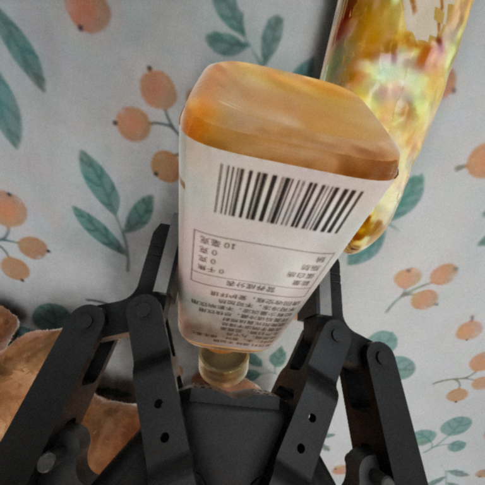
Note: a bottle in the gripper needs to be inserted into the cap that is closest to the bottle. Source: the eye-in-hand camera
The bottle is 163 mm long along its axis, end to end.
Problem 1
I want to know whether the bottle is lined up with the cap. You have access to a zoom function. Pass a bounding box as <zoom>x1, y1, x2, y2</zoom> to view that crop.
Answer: <zoom>30, 110, 330, 410</zoom>
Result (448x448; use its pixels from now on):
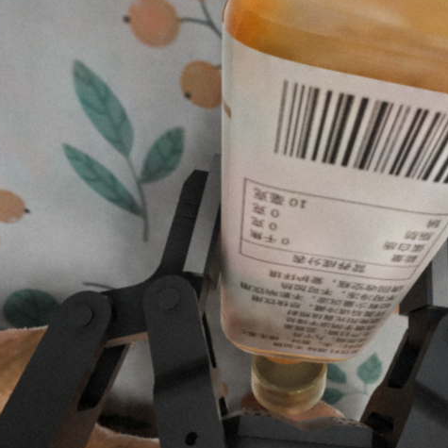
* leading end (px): (287, 328)
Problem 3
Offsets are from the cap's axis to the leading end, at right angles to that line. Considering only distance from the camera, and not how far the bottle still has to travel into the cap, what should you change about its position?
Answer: Move it farther from the camera
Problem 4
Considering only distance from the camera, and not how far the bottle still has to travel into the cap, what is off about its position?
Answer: It is too close to the camera
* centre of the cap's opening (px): (289, 358)
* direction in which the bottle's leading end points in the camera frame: [-0.18, 0.67, 0.72]
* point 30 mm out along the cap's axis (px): (292, 313)
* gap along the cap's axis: 22 mm
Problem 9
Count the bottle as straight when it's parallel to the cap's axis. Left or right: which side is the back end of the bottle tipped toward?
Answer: Right
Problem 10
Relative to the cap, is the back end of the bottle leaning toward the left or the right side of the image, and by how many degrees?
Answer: Toward the right side, 6 degrees
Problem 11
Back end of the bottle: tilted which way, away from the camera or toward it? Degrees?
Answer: Toward the camera, 24°
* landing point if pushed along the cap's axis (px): (285, 360)
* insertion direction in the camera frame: [-0.06, 0.92, 0.40]
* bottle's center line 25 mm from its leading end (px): (294, 305)
